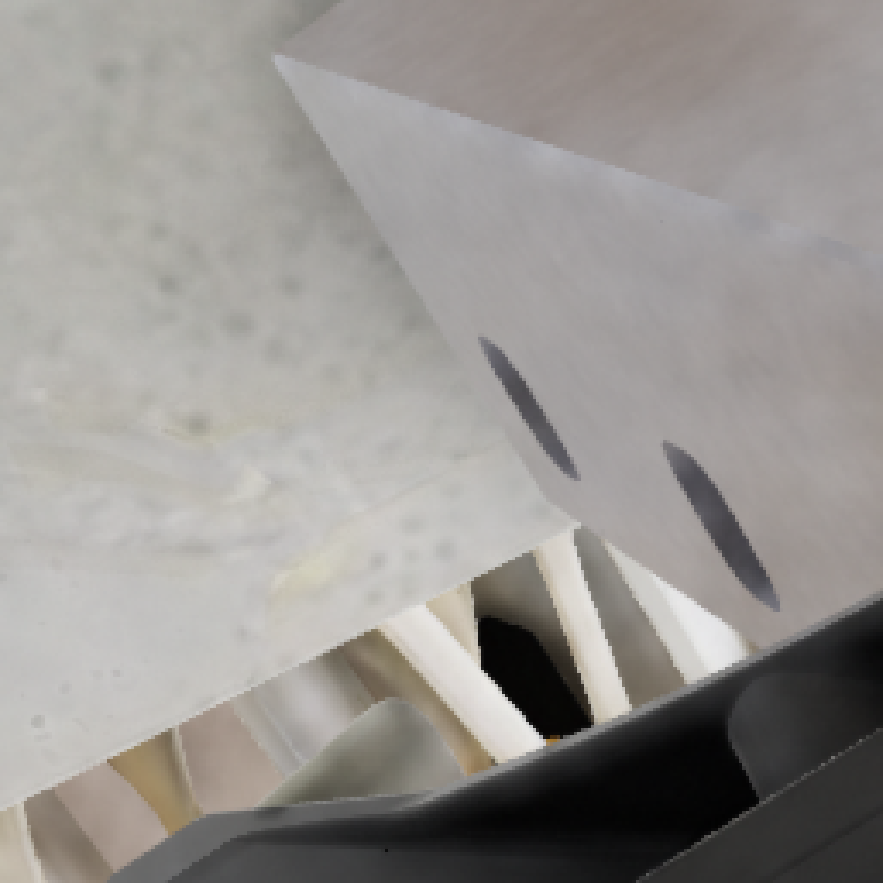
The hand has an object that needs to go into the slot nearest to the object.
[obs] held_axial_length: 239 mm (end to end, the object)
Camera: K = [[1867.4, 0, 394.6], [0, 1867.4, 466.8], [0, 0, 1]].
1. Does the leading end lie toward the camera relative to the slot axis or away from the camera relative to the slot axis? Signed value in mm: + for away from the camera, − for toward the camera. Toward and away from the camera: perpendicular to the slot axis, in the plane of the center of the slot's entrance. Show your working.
Leading end at [447, 755], slot at [722, 527]
Gap along the axis ≈ 35.4 mm
Pushed straight in, it lands at [738, 518]
Its miss has a component of 18.4 px toward the camera
Scale that way ≈ 2.67 px/mm
Offset = 18.4 / 2.67 = 6.9 mm
Answer: -6.9

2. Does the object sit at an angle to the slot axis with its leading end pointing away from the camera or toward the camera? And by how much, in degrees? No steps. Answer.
8° away

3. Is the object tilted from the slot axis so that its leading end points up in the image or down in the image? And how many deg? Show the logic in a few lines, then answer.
Leading end at [447, 755]
10 mm back along its center line: [366, 826]
If it were straight, that would be at [362, 824]
The difference has a component of 3.9 px down in the image
At about 11.11 px/mm, that's 3.9 / 11.11 = 0.4 mm
Its rear end leans asin(0.4 / 10) = 2° that way, so its leading end points up in the image
Answer: 2° up

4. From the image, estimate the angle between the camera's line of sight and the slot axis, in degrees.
75

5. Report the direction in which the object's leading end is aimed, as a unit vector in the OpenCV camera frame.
[0.75, -0.61, 0.27]
